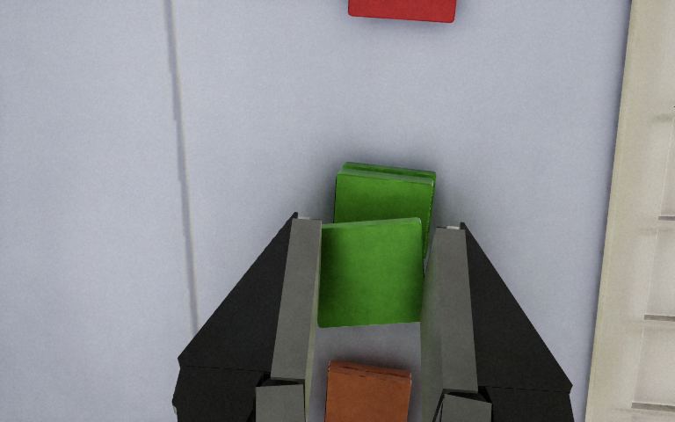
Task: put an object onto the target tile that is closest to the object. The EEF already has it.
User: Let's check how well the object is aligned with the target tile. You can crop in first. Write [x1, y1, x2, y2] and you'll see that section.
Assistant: [250, 110, 520, 380]
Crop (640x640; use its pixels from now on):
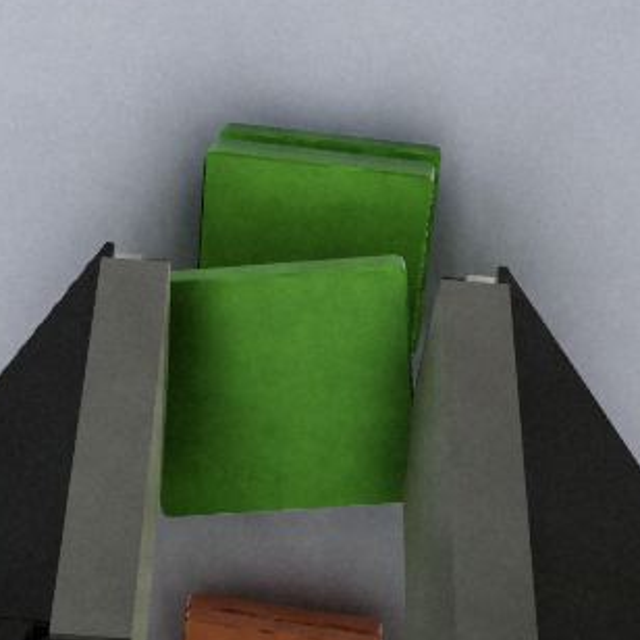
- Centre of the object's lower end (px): (279,382)
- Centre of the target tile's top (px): (308,269)
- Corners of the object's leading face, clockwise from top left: (134,272), (404,252), (417,487), (164,503)
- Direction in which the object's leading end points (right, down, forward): [0.04, -0.38, 0.92]
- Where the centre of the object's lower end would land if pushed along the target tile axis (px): (312,272)

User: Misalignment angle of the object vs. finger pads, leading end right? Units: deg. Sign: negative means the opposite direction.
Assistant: 0

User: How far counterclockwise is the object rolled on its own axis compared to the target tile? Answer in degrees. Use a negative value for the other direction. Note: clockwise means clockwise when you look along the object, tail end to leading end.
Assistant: 9

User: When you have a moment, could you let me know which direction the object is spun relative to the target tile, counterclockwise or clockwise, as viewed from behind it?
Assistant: Counterclockwise

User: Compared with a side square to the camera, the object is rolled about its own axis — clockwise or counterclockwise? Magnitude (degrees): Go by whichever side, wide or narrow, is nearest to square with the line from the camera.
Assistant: 5 deg counterclockwise

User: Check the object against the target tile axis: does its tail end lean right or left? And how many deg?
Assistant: 8 deg right

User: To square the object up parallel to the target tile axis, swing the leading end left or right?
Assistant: Right

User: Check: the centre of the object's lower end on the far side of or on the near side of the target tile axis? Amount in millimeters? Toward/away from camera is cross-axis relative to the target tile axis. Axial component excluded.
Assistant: 0.2 mm to the far side

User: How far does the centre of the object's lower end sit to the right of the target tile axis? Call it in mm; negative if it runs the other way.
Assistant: 0.5

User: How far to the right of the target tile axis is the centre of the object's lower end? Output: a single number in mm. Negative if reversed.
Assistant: 0.5

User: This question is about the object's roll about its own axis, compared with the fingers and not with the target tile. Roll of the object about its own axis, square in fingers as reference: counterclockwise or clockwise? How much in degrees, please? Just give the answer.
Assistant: 9 deg counterclockwise
